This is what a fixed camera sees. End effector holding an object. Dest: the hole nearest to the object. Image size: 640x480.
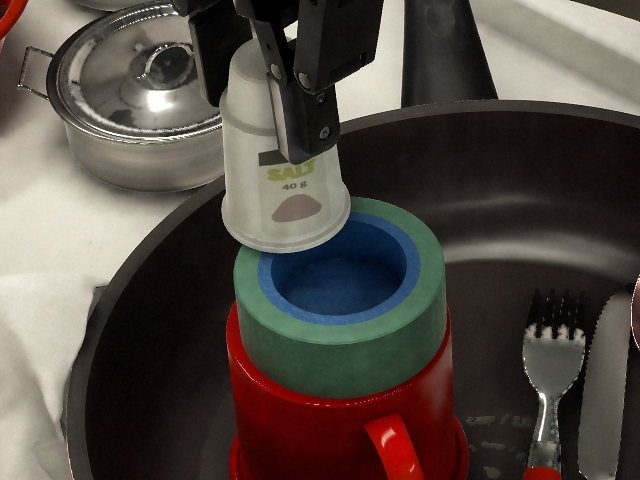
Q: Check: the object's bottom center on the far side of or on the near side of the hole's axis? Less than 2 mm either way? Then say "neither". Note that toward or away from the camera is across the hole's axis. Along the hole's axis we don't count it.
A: far side
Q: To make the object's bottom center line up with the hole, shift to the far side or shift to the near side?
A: near side
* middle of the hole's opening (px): [338, 266]
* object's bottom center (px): [286, 209]
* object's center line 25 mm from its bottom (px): [280, 157]
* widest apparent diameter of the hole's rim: 136 px
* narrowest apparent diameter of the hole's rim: 94 px
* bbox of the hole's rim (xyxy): [271, 220, 406, 315]
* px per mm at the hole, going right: 2.9
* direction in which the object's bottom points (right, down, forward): [0.07, 0.73, 0.68]
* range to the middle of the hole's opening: 76.9 cm
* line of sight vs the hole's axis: 46°
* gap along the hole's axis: 1.2 mm
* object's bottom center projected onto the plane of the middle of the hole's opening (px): [286, 211]
